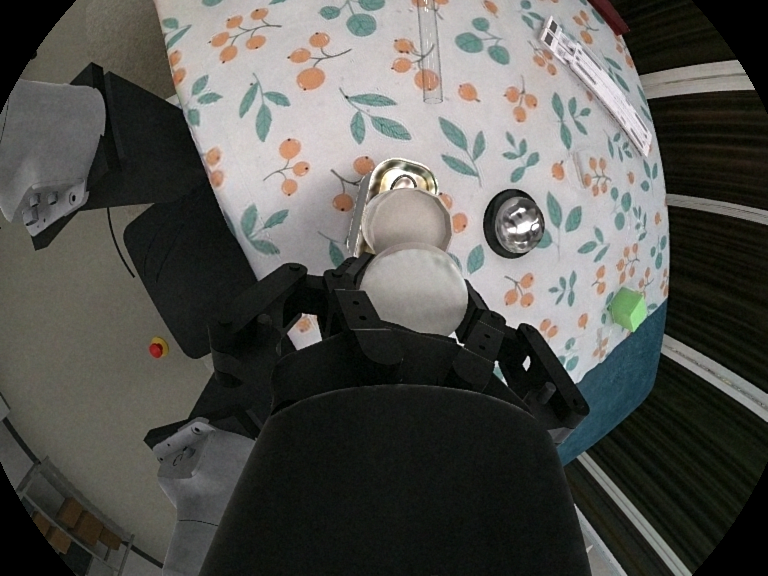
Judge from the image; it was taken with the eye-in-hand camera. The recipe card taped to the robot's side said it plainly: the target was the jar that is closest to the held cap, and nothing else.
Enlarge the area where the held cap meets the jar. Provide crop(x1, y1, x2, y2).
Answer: crop(260, 140, 550, 430)
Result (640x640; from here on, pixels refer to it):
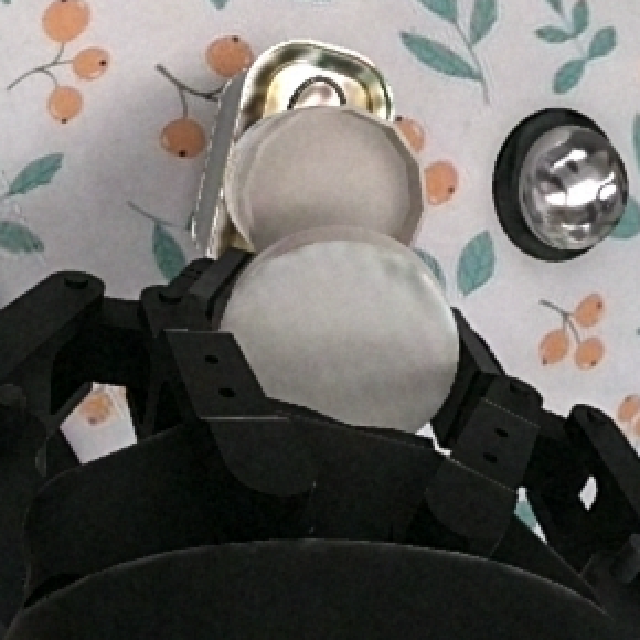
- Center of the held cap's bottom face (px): (337, 337)
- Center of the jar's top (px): (339, 200)
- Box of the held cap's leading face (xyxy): [223, 225, 450, 435]
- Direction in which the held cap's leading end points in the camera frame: [0.07, -0.38, 0.92]
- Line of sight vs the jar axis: 17 degrees
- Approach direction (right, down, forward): [-0.17, -0.29, 0.94]
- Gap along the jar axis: 14.2 mm
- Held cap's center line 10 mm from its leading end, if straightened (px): (349, 351)
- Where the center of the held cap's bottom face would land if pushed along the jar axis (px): (323, 320)
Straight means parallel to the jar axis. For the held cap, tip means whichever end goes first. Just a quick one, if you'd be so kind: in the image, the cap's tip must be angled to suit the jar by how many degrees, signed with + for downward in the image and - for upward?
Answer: +5°
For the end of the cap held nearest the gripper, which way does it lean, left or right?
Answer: left
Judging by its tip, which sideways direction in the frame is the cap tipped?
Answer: Right
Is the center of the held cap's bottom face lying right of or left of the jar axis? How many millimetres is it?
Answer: Left, 3.7 mm
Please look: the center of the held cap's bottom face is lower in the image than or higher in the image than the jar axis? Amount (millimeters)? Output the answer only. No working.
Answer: Lower, 31.2 mm
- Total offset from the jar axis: 31.5 mm
